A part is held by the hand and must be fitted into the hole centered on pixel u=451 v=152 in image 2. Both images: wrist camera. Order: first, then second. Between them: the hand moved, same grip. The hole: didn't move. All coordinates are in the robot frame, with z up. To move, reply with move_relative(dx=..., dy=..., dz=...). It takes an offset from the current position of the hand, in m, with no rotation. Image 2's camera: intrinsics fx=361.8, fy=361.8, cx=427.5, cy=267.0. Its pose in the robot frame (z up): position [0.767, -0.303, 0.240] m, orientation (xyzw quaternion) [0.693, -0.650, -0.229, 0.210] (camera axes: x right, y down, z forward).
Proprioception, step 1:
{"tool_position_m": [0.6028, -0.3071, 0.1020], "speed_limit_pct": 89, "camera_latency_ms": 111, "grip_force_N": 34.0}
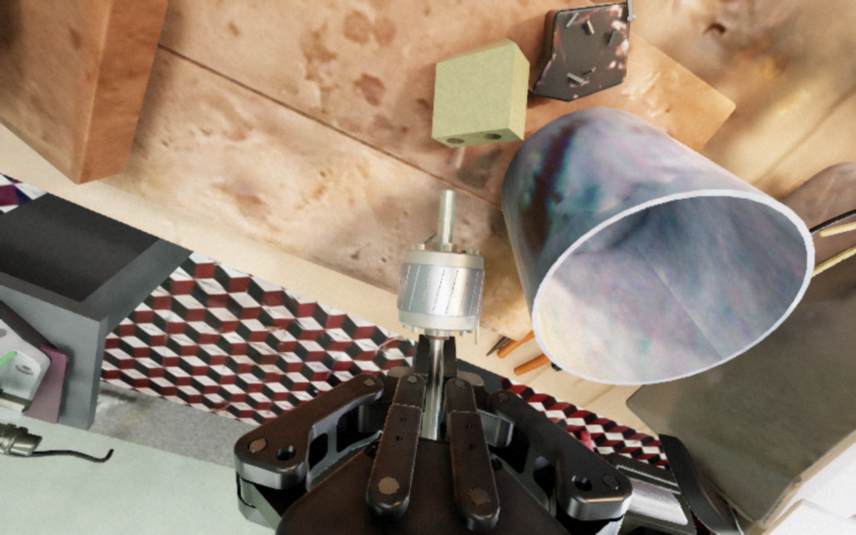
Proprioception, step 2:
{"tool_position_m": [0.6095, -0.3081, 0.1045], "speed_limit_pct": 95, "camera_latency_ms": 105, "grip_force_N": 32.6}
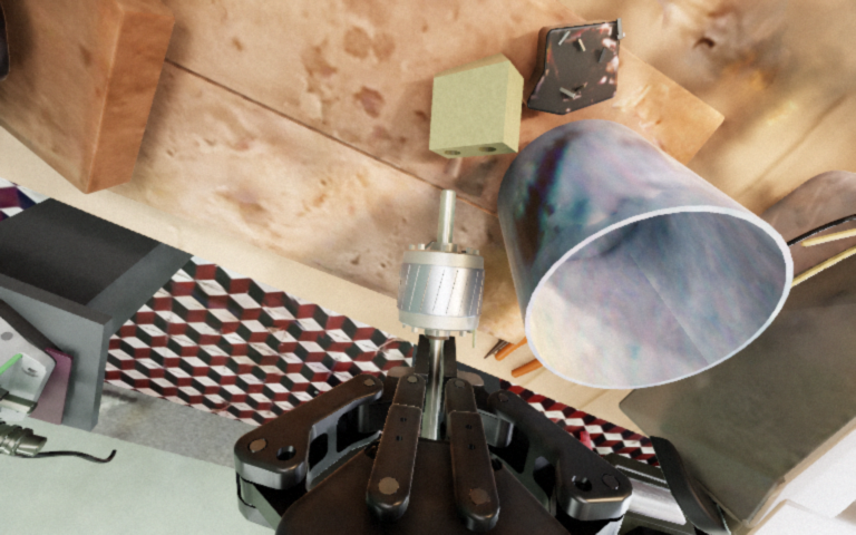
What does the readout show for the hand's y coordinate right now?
-0.3081
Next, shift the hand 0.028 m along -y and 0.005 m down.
move_relative(dx=0.0000, dy=-0.0280, dz=-0.0050)
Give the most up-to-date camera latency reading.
105 ms
